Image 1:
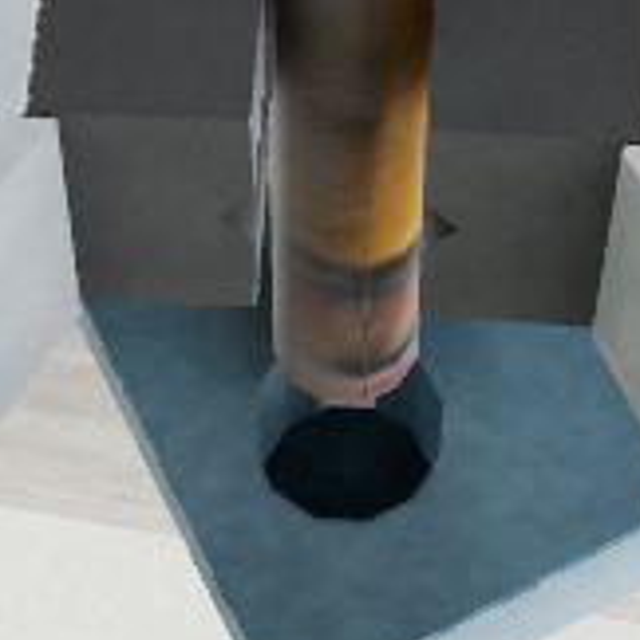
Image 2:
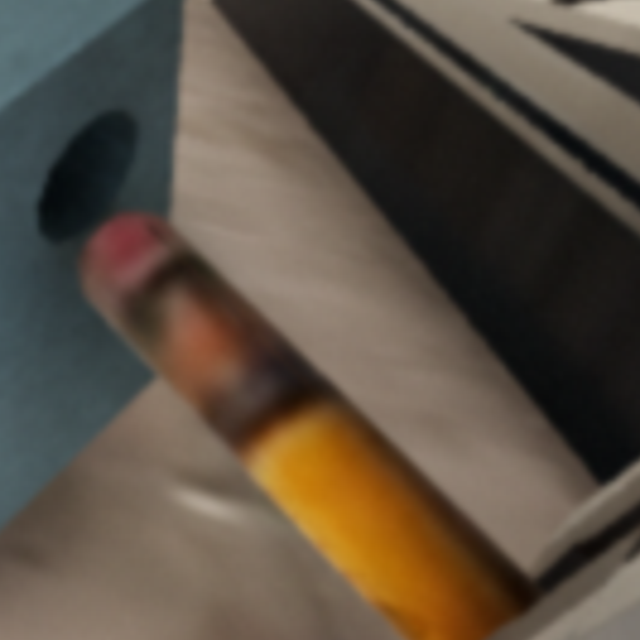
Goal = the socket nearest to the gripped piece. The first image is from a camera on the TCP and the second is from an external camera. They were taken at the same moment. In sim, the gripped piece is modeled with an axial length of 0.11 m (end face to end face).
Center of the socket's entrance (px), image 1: (346, 424)
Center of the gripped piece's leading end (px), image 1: (345, 351)
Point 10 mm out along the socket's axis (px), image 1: (345, 390)
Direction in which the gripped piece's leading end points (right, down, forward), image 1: [-0.02, 0.57, 0.82]
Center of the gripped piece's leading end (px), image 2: (107, 239)
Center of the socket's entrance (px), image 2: (89, 177)
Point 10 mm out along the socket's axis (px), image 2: (198, 245)
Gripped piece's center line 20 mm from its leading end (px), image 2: (308, 445)
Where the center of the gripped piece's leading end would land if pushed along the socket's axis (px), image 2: (75, 218)
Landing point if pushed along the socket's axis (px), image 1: (346, 362)
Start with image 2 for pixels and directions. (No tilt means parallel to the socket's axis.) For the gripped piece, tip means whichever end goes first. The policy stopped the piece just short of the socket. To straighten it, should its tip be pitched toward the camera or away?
Its tip should be pitched away from the camera.
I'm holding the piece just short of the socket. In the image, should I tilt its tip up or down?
Down
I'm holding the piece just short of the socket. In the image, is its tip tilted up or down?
Up
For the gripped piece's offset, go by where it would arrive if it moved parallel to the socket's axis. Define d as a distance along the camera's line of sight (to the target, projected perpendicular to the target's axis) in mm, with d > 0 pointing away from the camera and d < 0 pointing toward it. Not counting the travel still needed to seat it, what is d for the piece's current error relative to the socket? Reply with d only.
1.8
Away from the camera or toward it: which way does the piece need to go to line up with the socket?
toward
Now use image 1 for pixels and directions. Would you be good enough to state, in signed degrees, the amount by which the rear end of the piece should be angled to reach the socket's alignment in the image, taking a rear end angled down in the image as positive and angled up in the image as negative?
+13.5°
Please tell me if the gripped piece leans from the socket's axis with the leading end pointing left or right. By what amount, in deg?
0.8° left
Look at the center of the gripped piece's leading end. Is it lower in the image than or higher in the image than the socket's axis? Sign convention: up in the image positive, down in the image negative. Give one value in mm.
3.6
